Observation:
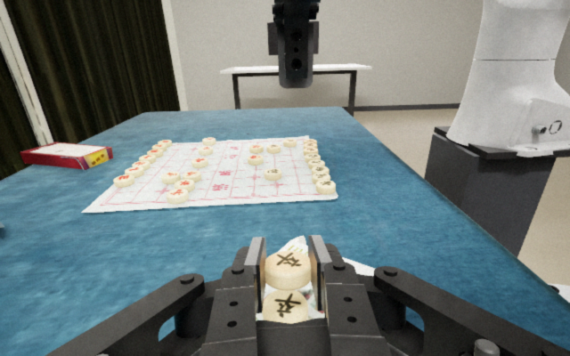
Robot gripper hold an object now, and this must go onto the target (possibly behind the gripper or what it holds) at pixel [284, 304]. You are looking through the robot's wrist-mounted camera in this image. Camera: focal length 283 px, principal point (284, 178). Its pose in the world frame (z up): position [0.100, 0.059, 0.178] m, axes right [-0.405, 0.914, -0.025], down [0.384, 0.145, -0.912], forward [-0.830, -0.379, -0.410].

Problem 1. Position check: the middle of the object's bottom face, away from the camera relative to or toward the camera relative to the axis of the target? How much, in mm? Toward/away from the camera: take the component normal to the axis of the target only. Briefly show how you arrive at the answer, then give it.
Leading end at (288, 277), target at (284, 304)
Gap along the axis ≈ 17.2 mm
Pushed straight on, it lands at (288, 301)
Its miss has a component of 3.2 px away from the camera
Scale that way ≈ 1.47 px/mm
Offset = 3.2 / 1.47 = 2.2 mm
So: Away, 2.2 mm
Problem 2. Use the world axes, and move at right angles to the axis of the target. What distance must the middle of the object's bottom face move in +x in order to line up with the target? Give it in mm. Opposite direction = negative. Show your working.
Move right ≈ -2.2 mm, along [-0.42, 0.91, 0.00]
Move away from the camera ≈ -2.2 mm, along [-0.91, -0.42, 0.00]
x: -2.2 × -0.42 + -2.2 × -0.91 = 2.9 mm
So: 2.9
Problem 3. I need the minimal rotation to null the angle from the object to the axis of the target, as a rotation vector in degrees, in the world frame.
[-5, 10, 0]
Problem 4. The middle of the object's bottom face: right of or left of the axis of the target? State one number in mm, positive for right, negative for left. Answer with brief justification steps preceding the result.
Leading end at (288, 277), target at (284, 304)
Gap along the axis ≈ 17.2 mm
Pushed straight on, it lands at (288, 301)
Its miss has a component of 3.9 px right
Scale that way ≈ 1.81 px/mm
Offset = 3.9 / 1.81 = 2.2 mm
So: 2.2
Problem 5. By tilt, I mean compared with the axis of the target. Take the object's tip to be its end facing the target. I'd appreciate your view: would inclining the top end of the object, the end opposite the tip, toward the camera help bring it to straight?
Yes
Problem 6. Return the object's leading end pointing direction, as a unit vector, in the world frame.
[0.18, 0.09, -0.98]
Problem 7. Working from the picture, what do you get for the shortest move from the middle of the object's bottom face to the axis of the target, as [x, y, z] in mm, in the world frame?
[2.9, -1.1, 0.0]
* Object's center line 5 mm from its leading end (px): (287, 269)
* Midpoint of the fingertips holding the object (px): (287, 258)
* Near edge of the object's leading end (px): (288, 292)
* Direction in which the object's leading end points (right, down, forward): [0.03, 0.97, 0.22]
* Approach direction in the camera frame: [0.03, 0.91, 0.41]
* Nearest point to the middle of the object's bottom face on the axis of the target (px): (284, 280)
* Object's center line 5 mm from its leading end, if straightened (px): (287, 270)
